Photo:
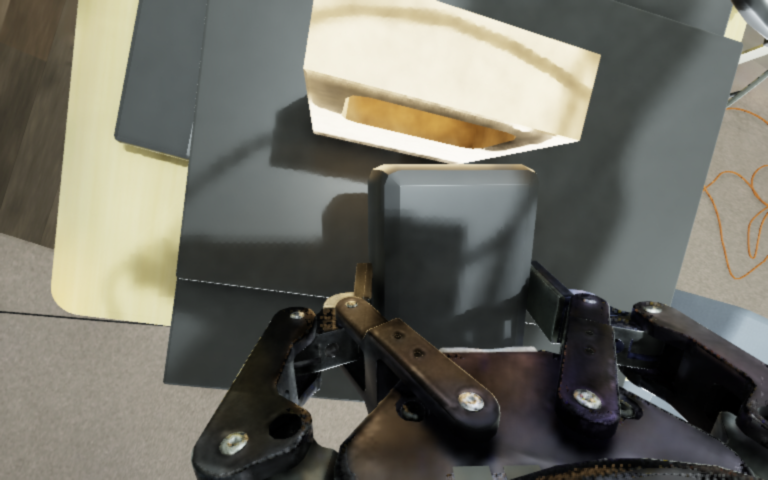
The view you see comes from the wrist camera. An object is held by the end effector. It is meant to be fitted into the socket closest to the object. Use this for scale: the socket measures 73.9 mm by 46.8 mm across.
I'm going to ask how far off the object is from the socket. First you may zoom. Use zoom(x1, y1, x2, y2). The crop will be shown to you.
zoom(310, 50, 680, 420)
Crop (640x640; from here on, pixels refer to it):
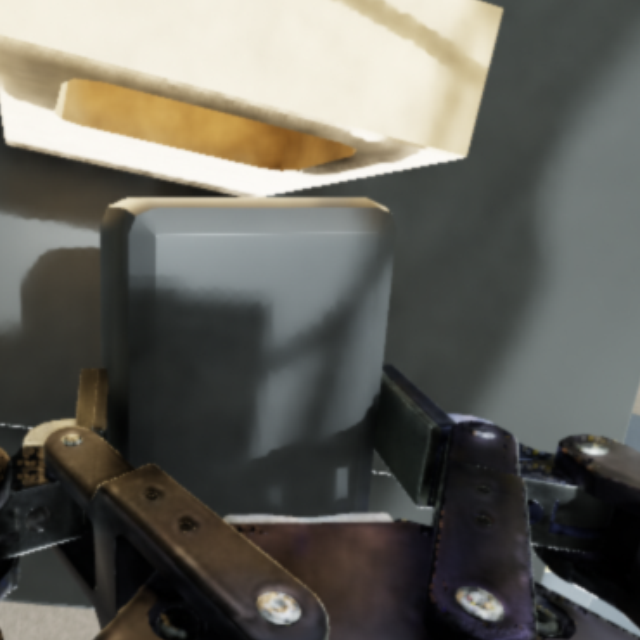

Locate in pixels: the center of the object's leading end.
(239, 197)

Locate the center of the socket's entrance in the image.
(196, 133)

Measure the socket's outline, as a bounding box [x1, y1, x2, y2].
[52, 72, 371, 173]

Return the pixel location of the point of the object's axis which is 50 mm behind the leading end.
(231, 375)

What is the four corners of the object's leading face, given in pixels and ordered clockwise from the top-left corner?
(112, 197), (315, 197), (387, 197), (135, 197)

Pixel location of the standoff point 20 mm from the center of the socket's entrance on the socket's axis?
(181, 208)

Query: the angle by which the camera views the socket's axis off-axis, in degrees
76.7°

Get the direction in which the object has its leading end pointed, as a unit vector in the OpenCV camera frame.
[0.00, -0.97, -0.22]

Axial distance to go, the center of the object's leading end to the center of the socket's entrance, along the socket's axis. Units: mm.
14 mm

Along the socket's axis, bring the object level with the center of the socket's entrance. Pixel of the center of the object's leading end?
(250, 144)

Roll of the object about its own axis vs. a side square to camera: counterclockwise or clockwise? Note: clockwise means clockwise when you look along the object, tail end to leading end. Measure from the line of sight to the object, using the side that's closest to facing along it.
Clockwise

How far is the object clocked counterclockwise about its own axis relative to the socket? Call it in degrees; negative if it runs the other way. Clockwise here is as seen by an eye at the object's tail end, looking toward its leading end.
0.2

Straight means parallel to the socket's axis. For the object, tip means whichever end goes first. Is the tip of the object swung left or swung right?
It's swung left.

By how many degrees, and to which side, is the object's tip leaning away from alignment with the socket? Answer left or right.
9.8 degrees, left

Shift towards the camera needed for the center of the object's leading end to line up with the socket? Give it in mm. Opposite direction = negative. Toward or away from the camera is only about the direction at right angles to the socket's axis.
2

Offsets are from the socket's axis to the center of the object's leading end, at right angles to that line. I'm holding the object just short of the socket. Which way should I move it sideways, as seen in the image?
Left.

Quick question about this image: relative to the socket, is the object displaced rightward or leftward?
It's displaced rightward.

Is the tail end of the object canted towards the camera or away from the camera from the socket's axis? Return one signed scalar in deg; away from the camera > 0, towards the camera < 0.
7.7

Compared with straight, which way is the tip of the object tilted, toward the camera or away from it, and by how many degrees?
Toward the camera, 7.7°
